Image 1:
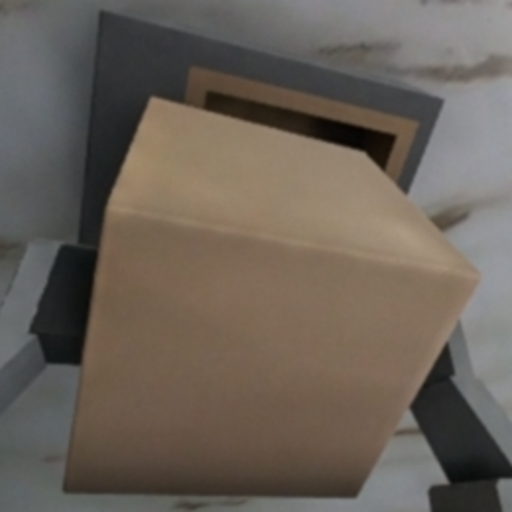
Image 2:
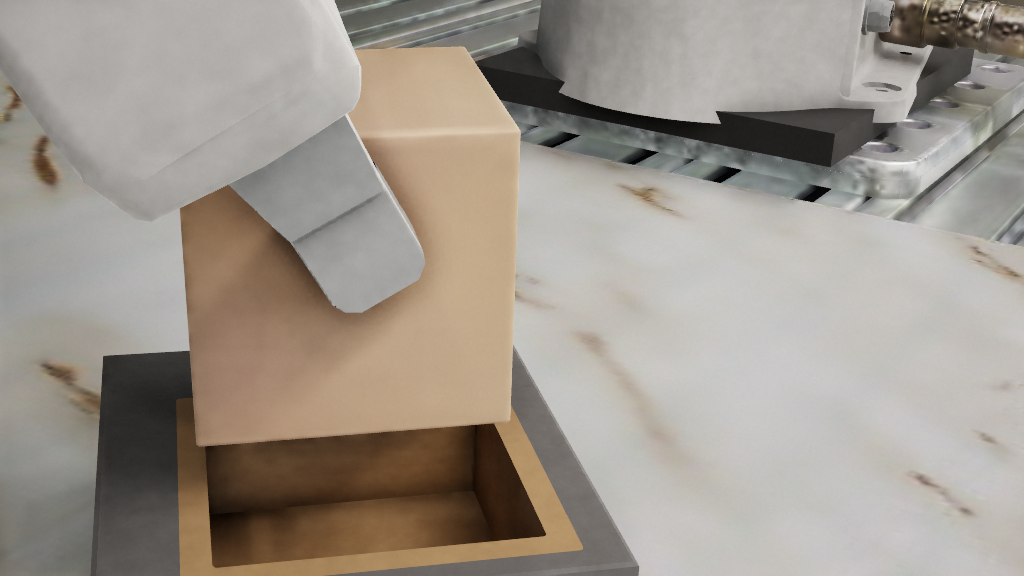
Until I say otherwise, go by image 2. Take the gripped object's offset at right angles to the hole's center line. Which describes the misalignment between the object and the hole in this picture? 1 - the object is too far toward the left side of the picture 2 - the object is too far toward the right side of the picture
1
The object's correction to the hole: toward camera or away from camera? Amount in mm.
Toward camera, 15.4 mm.
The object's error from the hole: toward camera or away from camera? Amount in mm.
Away from camera, 15.4 mm.
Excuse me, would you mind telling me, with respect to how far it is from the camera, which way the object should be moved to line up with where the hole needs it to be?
Nearer the camera
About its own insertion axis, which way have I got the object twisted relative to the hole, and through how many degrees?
Clockwise, through 2 degrees.
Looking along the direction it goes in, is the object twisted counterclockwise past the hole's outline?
No.
